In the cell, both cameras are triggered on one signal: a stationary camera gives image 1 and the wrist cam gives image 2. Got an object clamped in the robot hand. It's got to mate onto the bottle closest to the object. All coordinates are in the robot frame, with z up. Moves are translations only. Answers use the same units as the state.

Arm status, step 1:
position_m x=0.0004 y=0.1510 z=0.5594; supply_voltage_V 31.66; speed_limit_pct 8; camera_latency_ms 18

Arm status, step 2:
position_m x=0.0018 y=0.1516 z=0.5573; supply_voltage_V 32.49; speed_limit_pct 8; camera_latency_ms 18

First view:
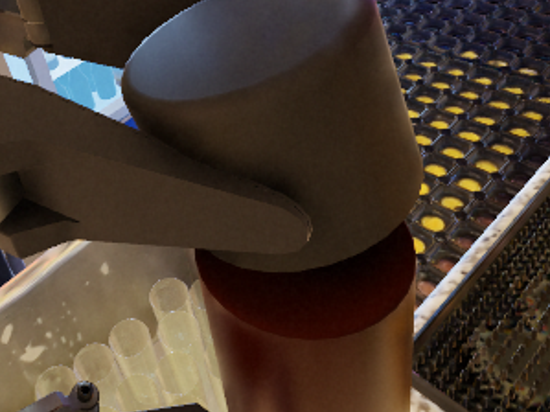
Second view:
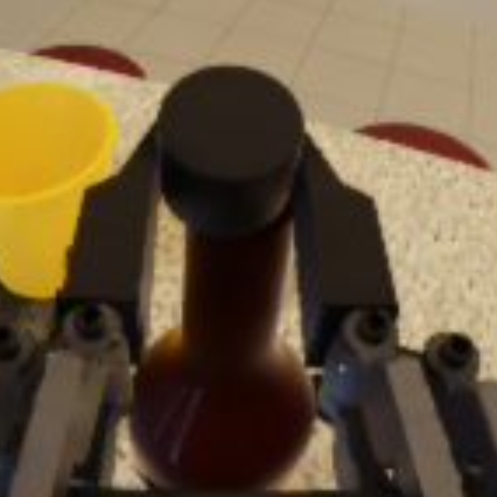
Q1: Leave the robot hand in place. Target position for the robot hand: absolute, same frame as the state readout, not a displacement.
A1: x=0.0018 y=0.1516 z=0.5573
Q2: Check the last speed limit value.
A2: 8%
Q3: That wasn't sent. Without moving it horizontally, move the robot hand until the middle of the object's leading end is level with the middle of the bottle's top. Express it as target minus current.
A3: x=0.0000 y=0.0000 z=-0.0055
